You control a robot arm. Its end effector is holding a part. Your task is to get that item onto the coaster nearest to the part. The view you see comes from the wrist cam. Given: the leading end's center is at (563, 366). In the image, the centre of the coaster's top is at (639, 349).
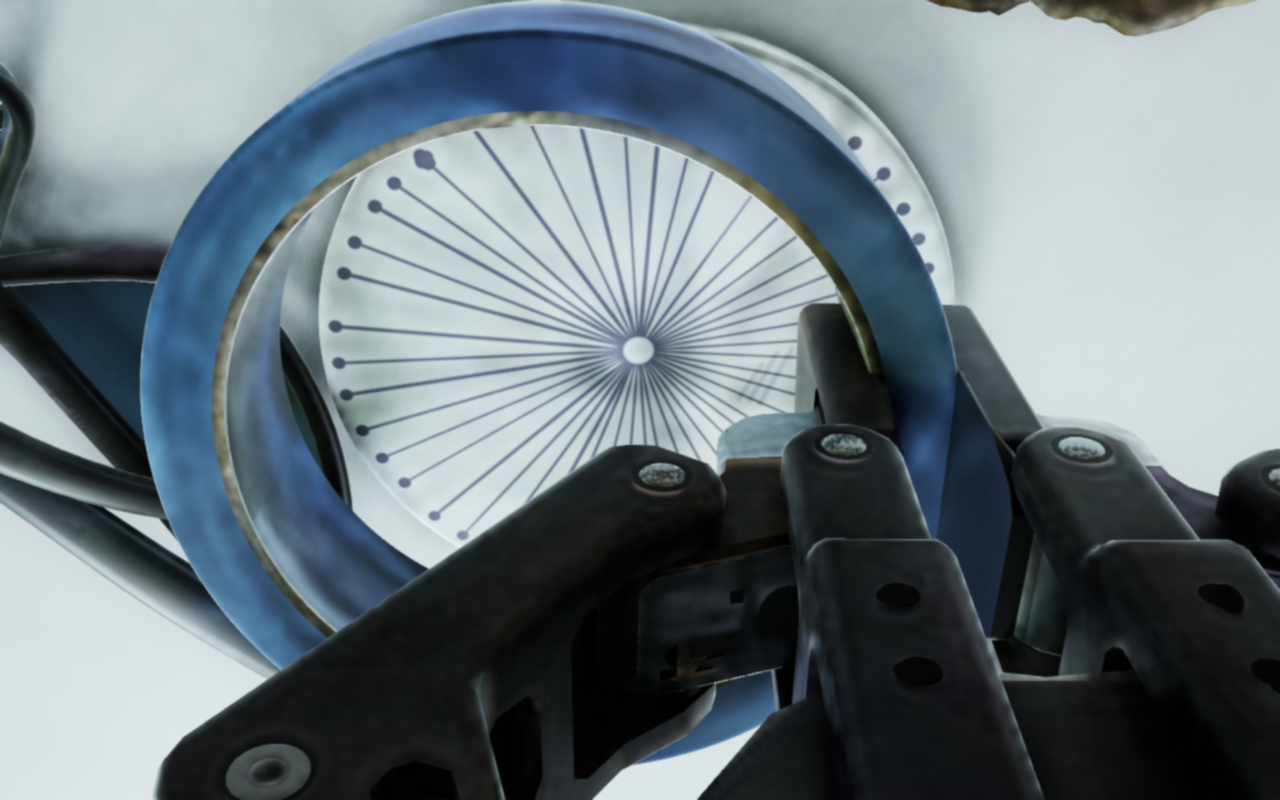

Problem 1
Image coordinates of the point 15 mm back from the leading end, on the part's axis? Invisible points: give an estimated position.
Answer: (557, 412)
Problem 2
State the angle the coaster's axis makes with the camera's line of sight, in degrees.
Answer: 29
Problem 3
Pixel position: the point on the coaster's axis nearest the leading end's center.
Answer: (650, 461)
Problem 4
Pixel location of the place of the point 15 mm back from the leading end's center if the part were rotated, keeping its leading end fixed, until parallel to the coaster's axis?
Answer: (562, 426)
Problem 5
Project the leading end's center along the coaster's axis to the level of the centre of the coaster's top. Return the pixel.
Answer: (564, 262)
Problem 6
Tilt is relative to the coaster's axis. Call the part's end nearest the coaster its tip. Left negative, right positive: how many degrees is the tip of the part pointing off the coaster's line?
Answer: 2°
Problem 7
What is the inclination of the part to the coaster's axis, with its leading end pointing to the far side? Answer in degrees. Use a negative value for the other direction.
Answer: 8
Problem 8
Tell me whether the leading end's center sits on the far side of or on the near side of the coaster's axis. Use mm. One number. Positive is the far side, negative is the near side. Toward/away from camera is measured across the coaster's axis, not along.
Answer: -16
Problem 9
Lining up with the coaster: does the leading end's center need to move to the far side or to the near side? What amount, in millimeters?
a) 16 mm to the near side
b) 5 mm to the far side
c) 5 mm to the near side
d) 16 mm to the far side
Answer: d
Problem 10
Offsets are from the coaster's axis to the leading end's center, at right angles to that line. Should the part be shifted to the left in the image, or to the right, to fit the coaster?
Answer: It should be shifted to the right.
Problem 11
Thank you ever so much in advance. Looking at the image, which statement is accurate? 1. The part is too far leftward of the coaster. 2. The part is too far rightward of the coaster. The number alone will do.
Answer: 1
